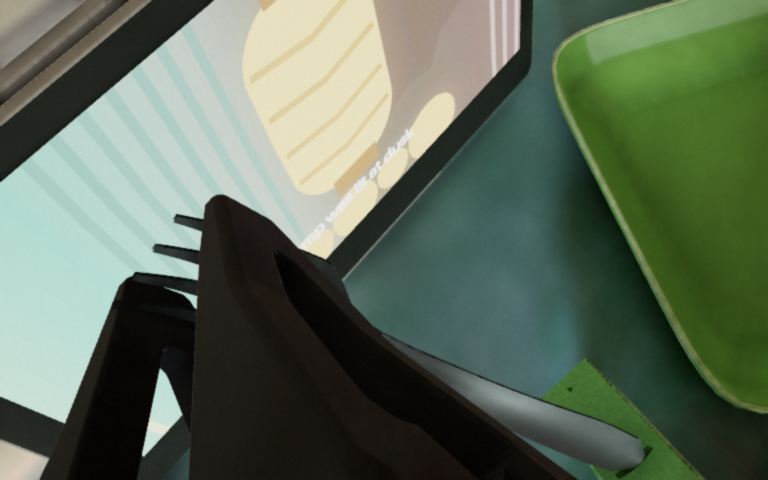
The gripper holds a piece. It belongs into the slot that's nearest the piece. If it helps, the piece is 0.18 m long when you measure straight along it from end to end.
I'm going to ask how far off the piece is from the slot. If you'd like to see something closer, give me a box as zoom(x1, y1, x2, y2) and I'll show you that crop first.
zoom(560, 280, 760, 480)
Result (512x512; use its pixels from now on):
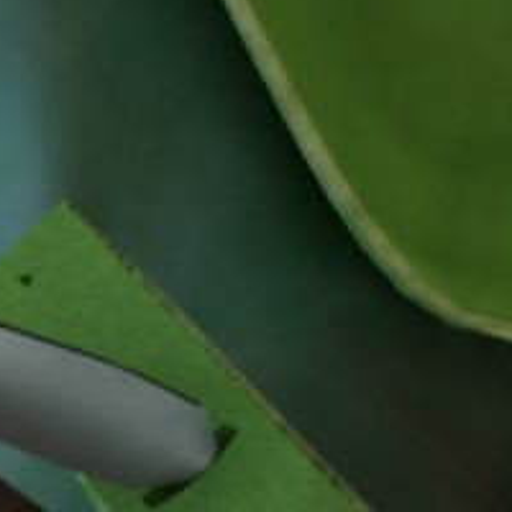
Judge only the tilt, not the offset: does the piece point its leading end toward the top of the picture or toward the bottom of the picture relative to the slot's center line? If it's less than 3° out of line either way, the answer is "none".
none
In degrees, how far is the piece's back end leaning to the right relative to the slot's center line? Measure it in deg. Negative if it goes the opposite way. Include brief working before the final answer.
Leading end at (200, 464)
30 mm back along its center line: (78, 410)
If it were straight, that would be at (112, 393)
The difference has a component of 37.5 px to the left
At about 8.34 px/mm, that's 37.5 / 8.34 = 4.5 mm
Its back end leans asin(4.5 / 30) = 9° that way, so its leading end points to the right
Answer: -9
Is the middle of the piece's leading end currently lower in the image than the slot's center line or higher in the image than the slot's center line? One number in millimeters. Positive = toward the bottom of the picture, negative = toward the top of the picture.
4.3
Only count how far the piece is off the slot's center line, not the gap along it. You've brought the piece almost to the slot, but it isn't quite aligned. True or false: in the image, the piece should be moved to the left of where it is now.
True
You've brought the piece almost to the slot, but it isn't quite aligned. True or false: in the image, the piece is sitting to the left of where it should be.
False
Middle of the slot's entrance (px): (191, 467)
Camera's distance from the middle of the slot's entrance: 26.6 cm
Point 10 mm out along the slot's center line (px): (164, 447)
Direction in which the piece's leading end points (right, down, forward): [0.70, 0.40, 0.59]
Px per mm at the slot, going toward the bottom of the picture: 7.5
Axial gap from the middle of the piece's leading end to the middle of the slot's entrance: 13.5 mm
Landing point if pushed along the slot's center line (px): (235, 492)
